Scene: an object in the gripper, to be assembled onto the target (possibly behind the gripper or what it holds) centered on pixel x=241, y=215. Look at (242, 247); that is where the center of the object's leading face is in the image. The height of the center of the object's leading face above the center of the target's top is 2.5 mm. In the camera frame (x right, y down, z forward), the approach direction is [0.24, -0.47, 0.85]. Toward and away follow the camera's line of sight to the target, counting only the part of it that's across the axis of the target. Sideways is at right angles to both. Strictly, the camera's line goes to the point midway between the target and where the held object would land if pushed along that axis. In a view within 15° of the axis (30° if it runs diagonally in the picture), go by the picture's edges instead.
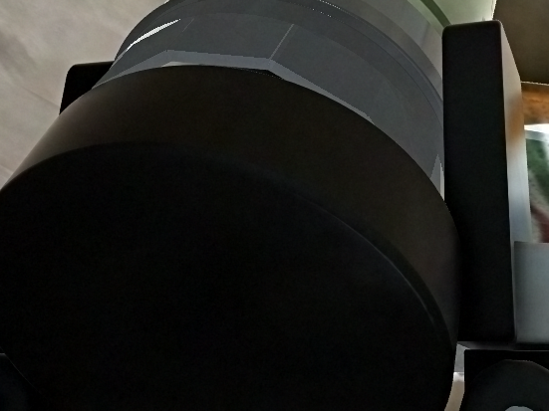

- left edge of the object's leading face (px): (38, 152)
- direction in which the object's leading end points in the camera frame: [0.18, -0.51, 0.84]
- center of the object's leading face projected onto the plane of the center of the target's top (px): (250, 232)
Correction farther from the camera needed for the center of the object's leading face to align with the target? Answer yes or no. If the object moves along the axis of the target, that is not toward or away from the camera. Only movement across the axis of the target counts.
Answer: no
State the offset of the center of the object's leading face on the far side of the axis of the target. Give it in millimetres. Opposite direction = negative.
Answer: +2
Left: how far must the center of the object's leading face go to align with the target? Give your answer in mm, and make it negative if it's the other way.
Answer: +2
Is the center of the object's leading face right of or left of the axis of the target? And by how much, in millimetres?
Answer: right, 2 mm
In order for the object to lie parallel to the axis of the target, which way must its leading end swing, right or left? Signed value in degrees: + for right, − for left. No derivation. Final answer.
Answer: +4
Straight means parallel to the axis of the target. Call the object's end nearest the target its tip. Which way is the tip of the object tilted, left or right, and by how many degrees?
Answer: Left, 4 degrees
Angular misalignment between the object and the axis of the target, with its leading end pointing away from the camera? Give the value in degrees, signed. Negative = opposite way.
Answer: -1
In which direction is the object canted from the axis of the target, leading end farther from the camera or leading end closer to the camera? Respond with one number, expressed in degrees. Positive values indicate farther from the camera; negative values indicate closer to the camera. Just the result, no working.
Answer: -1
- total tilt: 4°
